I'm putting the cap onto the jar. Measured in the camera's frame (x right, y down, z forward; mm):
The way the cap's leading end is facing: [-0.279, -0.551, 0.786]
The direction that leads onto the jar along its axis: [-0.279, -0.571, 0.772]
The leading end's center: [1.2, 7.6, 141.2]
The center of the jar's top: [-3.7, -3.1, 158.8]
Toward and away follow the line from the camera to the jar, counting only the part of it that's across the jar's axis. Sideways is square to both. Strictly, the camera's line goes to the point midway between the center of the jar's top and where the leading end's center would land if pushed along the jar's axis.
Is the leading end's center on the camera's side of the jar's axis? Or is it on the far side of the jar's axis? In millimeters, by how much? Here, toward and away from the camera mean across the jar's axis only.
2.1 mm to the camera's side
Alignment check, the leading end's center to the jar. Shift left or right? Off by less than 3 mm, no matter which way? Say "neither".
neither
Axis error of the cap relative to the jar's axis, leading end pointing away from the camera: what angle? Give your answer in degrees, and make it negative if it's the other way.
+1.3
